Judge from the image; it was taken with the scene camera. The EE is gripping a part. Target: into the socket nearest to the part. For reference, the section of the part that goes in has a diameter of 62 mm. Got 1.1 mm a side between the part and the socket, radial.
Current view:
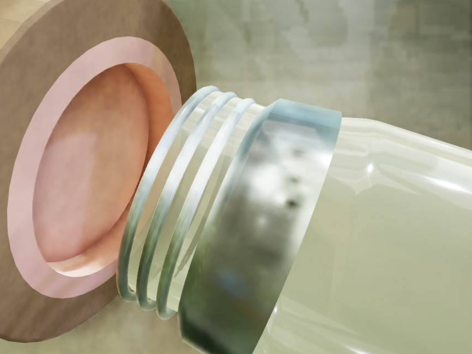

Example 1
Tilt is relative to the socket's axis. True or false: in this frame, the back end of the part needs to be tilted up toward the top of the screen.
True
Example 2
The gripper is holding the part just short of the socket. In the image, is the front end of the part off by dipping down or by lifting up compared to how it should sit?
up
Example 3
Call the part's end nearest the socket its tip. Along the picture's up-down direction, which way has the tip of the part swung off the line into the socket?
Upward
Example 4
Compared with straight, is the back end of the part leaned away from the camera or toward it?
Away from the camera
